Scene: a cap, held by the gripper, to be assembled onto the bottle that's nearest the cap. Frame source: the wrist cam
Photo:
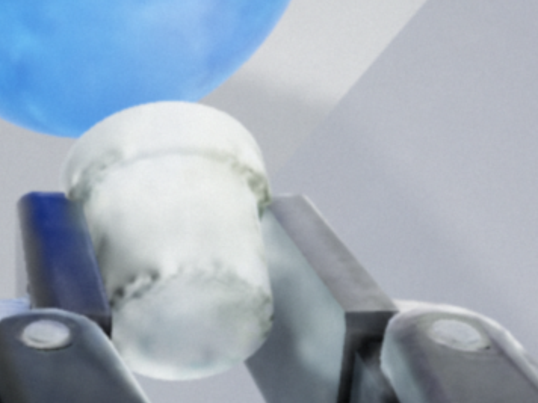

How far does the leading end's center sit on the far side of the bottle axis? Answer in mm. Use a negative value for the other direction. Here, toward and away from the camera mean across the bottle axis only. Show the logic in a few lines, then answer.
Leading end at x=160, y=178, bottle at x=140, y=78
Gap along the axis ≈ 15.0 mm
Pushed straight on, it lands at x=143, y=96
Its miss has a component of 18.1 px away from the camera
Scale that way ≈ 5.49 px/mm
Offset = 18.1 / 5.49 = 3.3 mm
Answer: 3.3
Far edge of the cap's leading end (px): x=173, y=247
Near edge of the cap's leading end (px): x=144, y=101
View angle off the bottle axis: 43 deg
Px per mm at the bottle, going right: 7.7
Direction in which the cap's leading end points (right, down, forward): [-0.02, -0.68, 0.74]
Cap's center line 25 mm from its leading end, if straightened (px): x=192, y=339
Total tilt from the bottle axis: 4 deg
